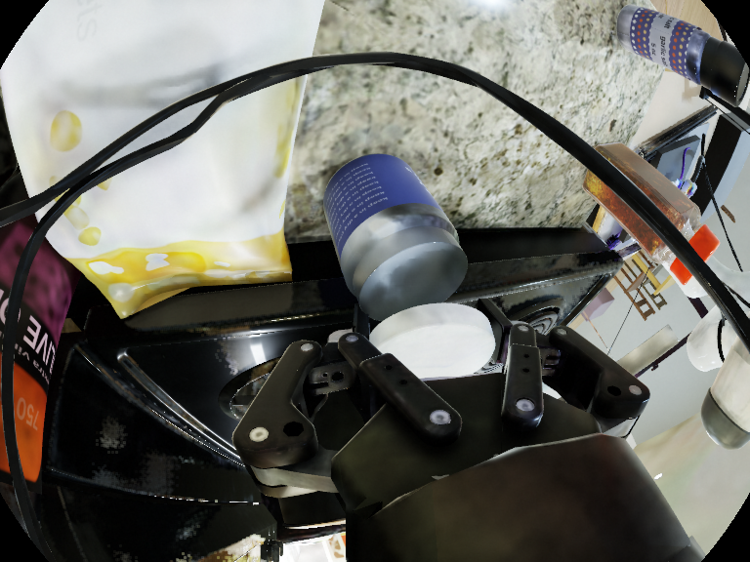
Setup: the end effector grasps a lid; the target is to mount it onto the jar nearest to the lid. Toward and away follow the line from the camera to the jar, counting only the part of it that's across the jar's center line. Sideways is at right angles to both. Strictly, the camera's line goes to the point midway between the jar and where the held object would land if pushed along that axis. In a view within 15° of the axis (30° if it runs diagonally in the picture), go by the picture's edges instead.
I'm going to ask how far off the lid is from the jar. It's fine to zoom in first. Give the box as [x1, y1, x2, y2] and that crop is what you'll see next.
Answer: [340, 210, 540, 410]
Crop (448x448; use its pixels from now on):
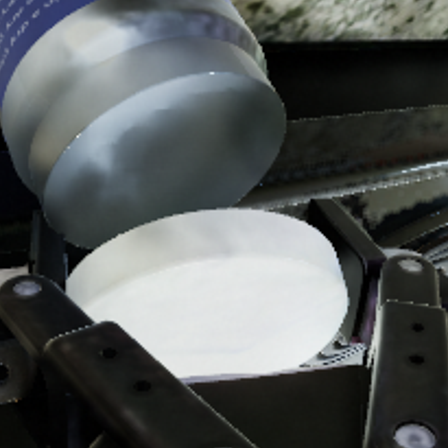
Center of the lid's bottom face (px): (201,299)
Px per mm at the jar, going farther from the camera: 2.5
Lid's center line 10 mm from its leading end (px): (207,337)
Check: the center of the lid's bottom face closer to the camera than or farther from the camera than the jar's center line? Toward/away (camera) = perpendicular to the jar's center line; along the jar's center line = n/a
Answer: Farther
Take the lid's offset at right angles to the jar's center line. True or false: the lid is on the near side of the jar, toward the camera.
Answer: False
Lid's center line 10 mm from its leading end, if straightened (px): (218,336)
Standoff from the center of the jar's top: 20.6 mm
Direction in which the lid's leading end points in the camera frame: [-0.04, -0.71, 0.70]
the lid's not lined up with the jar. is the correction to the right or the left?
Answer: to the right
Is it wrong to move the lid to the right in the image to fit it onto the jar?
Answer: No
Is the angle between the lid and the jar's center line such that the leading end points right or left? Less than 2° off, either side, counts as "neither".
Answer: Right
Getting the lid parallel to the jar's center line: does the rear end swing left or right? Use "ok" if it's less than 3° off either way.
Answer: Right
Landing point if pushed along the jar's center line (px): (169,229)
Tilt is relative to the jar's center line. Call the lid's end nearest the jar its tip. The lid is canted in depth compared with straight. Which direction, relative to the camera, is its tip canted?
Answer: Away from the camera
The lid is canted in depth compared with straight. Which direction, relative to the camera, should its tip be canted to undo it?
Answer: Toward the camera
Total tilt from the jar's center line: 15.8°
